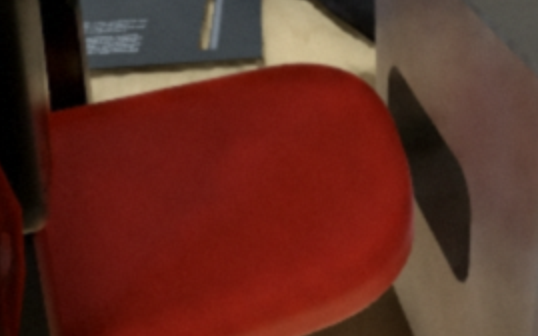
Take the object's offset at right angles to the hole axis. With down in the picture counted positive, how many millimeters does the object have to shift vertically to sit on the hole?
1.1 mm
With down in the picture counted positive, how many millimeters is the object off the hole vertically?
-1.1 mm
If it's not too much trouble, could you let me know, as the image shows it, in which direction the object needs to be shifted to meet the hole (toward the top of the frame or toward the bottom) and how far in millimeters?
Toward the bottom of the frame, 1.1 mm
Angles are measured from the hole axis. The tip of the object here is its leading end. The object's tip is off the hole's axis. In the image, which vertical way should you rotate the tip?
Down
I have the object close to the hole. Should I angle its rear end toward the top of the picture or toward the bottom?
Top
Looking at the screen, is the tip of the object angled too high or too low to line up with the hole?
Too high
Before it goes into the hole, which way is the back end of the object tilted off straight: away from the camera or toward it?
The back end is tilted 7° away from the camera.
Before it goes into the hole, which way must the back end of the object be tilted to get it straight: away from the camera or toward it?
The back end must be tilted 7° toward the camera.
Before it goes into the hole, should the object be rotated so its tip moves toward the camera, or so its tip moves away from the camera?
It should be rotated so its tip moves away from the camera.
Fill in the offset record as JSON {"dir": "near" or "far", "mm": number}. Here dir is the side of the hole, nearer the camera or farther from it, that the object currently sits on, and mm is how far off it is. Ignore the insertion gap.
{"dir": "near", "mm": 3.8}
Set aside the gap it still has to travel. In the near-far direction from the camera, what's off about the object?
It's too near the camera.
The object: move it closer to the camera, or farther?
Farther
